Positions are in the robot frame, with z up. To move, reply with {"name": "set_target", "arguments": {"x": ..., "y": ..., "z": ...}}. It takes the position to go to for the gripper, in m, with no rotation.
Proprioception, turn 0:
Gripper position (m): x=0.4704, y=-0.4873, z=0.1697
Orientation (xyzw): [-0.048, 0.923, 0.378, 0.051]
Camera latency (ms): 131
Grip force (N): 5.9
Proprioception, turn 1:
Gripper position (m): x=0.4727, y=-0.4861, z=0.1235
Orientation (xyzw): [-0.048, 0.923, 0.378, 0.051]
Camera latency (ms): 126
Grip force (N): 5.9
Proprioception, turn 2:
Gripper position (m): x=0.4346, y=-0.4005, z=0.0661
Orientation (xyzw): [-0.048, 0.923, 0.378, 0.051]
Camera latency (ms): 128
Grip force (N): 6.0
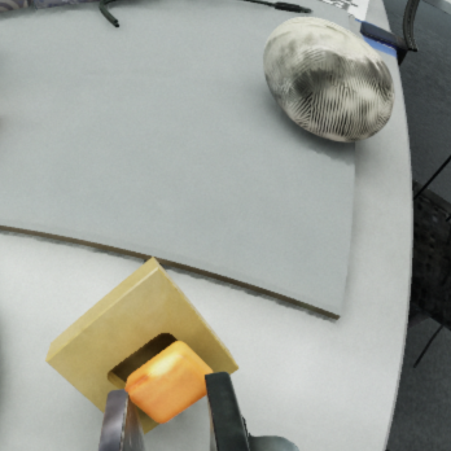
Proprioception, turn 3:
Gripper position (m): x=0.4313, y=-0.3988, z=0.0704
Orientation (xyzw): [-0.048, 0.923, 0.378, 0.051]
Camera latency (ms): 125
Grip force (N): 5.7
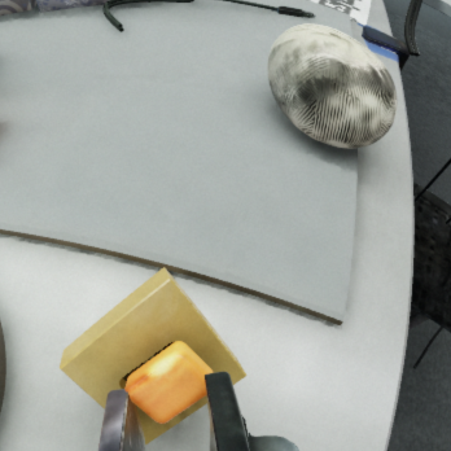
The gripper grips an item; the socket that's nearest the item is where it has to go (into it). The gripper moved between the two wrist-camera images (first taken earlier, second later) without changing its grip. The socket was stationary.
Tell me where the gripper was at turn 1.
x=0.4727, y=-0.4861, z=0.1235

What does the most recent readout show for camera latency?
125 ms

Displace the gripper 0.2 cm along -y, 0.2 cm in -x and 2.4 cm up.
{"name": "set_target", "arguments": {"x": 0.4293, "y": -0.4008, "z": 0.0944}}
